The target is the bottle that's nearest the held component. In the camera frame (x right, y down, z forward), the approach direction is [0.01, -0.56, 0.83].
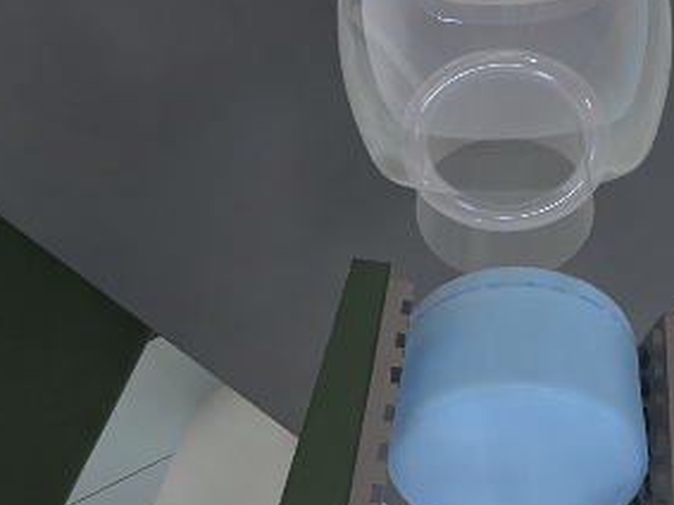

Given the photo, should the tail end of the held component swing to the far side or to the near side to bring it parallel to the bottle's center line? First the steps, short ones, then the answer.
Leading end at (518, 350)
10 mm back along its center line: (517, 411)
If it were straight, that would be at (518, 409)
The difference has a component of 2.1 px to the far side
At about 5.27 px/mm, that's 2.1 / 5.27 = 0.4 mm
Its tail end leans asin(0.4 / 10) = 2° that way, so its leading end points to the near side
Answer: Near side
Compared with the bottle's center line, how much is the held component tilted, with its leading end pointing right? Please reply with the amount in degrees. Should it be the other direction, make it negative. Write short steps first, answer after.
Leading end at (518, 350)
10 mm back along its center line: (517, 411)
If it were straight, that would be at (518, 409)
The difference has a component of 1.8 px left
At about 7.98 px/mm, that's 1.8 / 7.98 = 0.2 mm
Its tail end leans asin(0.2 / 10) = 1° that way, so its leading end points right
Answer: 1
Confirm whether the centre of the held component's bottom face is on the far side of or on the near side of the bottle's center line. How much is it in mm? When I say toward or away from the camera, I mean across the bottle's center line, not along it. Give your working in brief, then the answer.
Leading end at (518, 350), bottle at (505, 148)
Gap along the axis ≈ 30.3 mm
Pushed straight on, it lands at (516, 215)
Its miss has a component of 66.9 px to the far side
Scale that way ≈ 5.06 px/mm
Offset = 66.9 / 5.06 = 13.2 mm
Answer: Far side, 13.2 mm
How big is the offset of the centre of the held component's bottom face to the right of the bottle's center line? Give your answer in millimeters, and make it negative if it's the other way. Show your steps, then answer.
Leading end at (518, 350), bottle at (505, 148)
Gap along the axis ≈ 30.3 mm
Pushed straight on, it lands at (516, 215)
Its miss has a component of 10.7 px right
Scale that way ≈ 6.15 px/mm
Offset = 10.7 / 6.15 = 1.7 mm
Answer: 1.7
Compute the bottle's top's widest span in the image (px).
213 px
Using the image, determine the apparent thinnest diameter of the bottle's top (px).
180 px
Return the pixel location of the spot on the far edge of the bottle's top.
(506, 233)
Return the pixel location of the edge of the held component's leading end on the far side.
(518, 422)
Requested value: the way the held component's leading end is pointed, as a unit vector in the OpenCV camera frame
[0.03, -0.60, 0.80]
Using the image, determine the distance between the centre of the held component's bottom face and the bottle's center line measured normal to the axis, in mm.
13.3 mm
